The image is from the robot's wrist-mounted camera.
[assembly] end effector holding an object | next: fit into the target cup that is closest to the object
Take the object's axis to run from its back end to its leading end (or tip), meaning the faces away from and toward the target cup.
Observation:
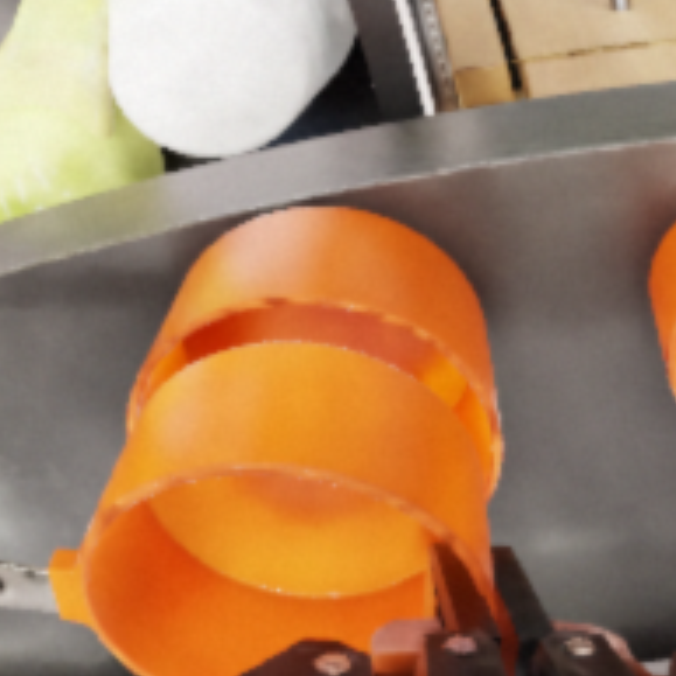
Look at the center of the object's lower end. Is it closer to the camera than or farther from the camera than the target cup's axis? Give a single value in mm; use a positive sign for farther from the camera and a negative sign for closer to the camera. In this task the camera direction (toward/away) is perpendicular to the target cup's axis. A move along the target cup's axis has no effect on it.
-19.2
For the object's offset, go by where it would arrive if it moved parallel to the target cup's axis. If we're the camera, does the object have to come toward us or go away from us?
away from us
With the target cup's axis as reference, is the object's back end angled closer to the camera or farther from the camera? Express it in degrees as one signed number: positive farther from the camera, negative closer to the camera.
0
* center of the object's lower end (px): [304, 483]
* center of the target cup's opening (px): [311, 456]
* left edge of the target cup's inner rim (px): [134, 429]
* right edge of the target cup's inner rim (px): [488, 485]
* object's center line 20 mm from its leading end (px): [291, 559]
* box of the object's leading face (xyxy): [131, 337, 481, 594]
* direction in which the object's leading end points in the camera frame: [0.14, -0.74, 0.66]
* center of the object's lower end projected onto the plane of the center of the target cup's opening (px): [318, 393]
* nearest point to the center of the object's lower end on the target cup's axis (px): [297, 546]
